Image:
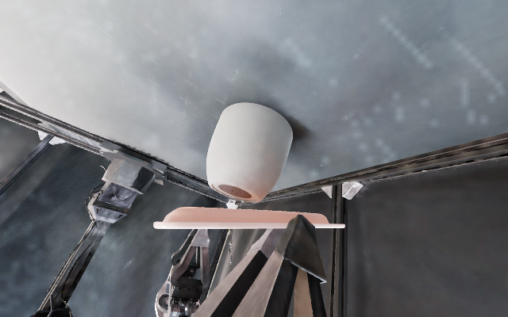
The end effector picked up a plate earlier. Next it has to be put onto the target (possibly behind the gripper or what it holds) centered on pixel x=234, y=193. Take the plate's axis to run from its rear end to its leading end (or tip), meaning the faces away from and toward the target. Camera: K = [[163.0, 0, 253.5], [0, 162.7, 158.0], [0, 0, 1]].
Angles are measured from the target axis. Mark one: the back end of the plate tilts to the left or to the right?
right
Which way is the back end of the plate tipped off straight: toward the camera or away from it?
The back end is tipped away from the camera.
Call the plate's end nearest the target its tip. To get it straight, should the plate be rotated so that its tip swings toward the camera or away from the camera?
Away from the camera
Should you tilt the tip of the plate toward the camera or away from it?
away
